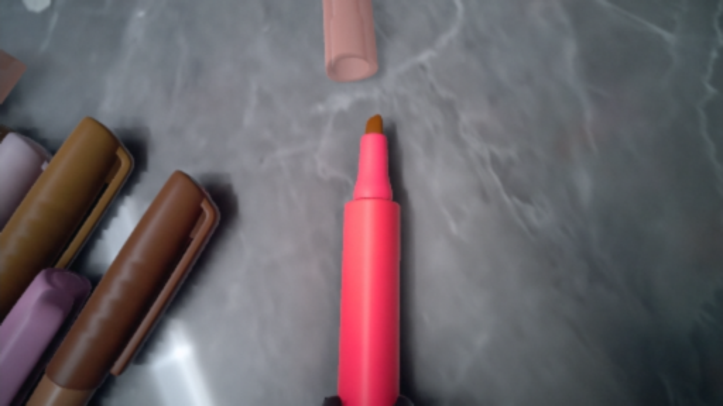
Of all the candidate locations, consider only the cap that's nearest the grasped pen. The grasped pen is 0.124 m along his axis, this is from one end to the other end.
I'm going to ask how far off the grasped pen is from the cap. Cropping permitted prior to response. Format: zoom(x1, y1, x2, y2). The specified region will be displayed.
zoom(280, 0, 510, 230)
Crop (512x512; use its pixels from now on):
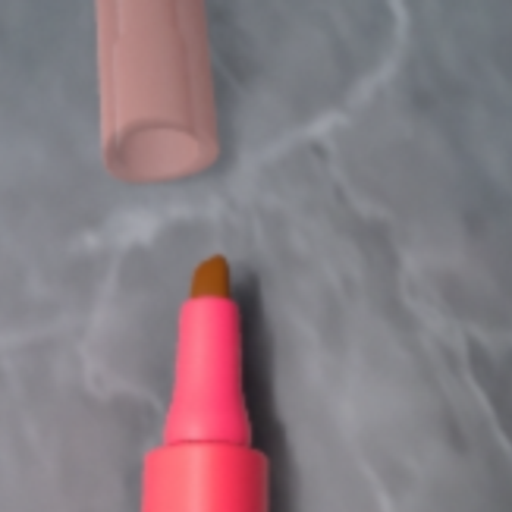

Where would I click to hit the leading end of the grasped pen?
[214, 254]

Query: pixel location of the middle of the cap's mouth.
[157, 153]

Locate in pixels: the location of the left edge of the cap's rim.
[117, 157]

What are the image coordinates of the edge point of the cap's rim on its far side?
[160, 175]

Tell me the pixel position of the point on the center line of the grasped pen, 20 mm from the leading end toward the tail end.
[211, 404]

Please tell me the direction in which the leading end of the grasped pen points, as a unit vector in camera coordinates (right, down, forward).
[0.03, -0.98, 0.19]

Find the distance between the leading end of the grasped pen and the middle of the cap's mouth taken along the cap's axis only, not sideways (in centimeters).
1.49 cm

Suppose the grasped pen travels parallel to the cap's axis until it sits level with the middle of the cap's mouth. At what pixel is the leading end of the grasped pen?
[206, 150]

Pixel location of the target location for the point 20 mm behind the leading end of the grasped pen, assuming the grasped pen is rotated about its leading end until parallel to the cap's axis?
[227, 403]

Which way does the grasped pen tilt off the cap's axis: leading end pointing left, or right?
right

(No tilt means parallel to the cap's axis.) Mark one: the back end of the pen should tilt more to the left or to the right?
right
